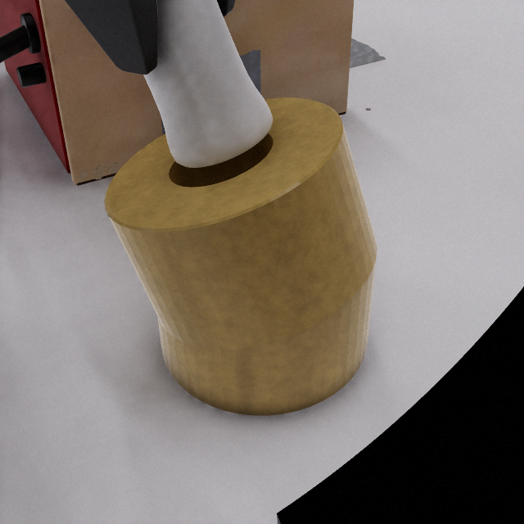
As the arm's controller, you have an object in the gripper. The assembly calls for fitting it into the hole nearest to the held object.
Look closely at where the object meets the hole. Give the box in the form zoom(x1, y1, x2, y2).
zoom(20, 0, 330, 310)
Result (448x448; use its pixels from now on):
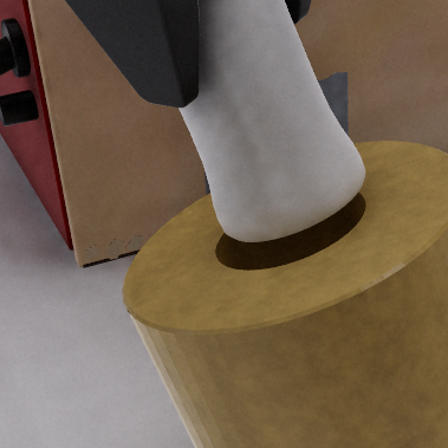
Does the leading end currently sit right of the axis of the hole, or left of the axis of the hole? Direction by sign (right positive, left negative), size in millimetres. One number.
2.7
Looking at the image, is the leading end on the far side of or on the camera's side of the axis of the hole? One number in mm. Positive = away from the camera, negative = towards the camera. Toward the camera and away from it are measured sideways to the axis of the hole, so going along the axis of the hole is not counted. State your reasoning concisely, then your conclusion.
Leading end at [296, 204], hole at [290, 226]
Gap along the axis ≈ 2.4 mm
Pushed straight in, it lands at [300, 214]
Its miss has a component of 7.6 px away from the camera
Scale that way ≈ 2.08 px/mm
Offset = 7.6 / 2.08 = 3.7 mm
Answer: 3.7
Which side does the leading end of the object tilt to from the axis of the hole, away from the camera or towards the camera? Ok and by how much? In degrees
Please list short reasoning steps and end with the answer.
Leading end at [296, 204]
30 mm back along its center line: [234, 63]
If it were straight, that would be at [242, 61]
The difference has a component of 1.6 px away from the camera
At about 1.57 px/mm, that's 1.6 / 1.57 = 1.0 mm
Its back end leans asin(1.0 / 30) = 2° that way, so its leading end points towards the camera
Answer: 2° towards
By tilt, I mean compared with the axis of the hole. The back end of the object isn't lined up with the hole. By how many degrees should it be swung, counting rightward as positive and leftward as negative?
+3°
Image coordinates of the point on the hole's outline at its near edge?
[302, 259]
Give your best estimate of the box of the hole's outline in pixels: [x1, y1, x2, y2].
[215, 186, 365, 270]
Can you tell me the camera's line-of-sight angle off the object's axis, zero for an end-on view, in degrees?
69
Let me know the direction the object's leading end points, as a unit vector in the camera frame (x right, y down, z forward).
[0.36, 0.79, 0.50]
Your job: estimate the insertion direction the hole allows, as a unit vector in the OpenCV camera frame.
[0.30, 0.79, 0.53]
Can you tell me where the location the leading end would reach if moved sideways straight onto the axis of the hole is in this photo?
[286, 216]
